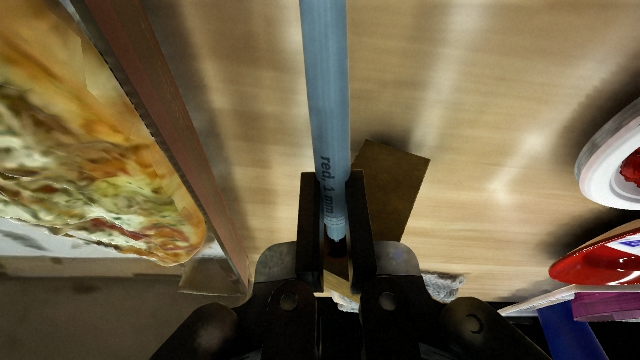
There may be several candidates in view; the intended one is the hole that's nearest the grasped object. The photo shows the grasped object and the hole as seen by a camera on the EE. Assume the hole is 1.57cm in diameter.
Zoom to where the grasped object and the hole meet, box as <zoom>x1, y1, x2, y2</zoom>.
<zoom>290, 190, 390, 290</zoom>
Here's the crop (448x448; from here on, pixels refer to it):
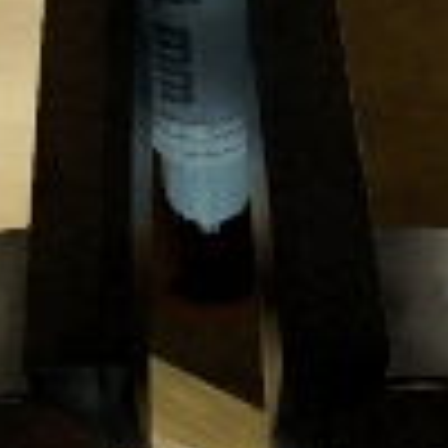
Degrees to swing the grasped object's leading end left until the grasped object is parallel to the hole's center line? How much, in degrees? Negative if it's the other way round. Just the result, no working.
0.0
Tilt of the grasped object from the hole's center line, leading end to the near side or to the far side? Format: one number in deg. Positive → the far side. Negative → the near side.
-5.3
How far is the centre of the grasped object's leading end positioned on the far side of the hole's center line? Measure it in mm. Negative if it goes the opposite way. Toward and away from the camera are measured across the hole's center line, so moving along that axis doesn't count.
0
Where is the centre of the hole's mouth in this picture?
(211, 233)
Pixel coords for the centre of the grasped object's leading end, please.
(210, 226)
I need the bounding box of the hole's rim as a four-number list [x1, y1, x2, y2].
[140, 167, 283, 304]
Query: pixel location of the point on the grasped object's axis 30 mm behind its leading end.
(201, 69)
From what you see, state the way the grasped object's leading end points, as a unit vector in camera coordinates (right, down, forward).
[0.08, 0.63, 0.77]
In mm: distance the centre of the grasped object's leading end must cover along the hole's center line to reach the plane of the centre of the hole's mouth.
3 mm
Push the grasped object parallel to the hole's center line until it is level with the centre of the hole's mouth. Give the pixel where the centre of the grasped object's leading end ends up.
(211, 234)
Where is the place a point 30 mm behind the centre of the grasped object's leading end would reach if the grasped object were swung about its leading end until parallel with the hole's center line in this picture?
(203, 96)
